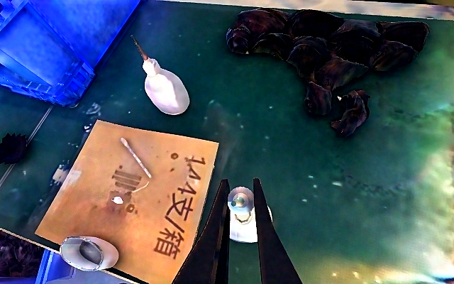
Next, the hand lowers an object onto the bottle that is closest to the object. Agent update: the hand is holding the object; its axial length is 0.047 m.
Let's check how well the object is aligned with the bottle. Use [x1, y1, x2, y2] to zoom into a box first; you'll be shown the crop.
[190, 140, 290, 240]
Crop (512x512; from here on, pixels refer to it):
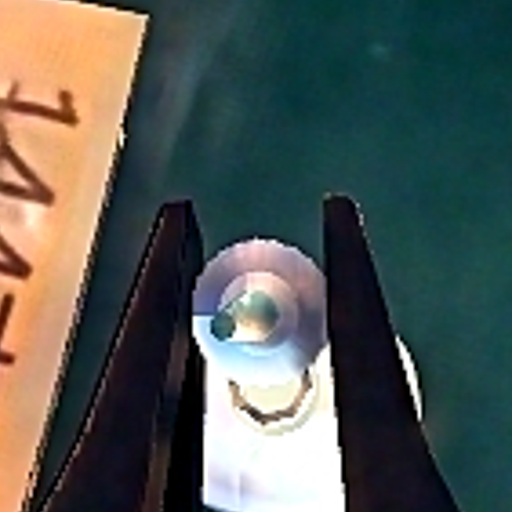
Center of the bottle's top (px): (269, 379)
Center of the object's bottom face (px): (267, 309)
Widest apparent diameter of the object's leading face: 140 px
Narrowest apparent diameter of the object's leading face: 134 px
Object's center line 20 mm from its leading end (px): (251, 315)
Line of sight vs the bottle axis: 7 deg
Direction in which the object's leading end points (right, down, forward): [0.14, 0.22, 0.96]
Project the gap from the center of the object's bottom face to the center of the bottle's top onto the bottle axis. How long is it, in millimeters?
Hard to tell when looking along the axis: roughly 20 to 38 mm. A look from the side would settle it.
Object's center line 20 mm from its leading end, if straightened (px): (252, 277)
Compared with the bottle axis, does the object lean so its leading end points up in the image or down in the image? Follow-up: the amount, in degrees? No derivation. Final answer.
Up, 11 deg
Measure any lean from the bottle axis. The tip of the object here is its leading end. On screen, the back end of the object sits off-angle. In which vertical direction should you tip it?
Up
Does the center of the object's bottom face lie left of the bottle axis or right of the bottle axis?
Right
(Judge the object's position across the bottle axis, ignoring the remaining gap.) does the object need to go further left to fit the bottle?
yes
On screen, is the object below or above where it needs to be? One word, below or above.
above
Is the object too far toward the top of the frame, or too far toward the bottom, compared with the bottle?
Too far toward the top
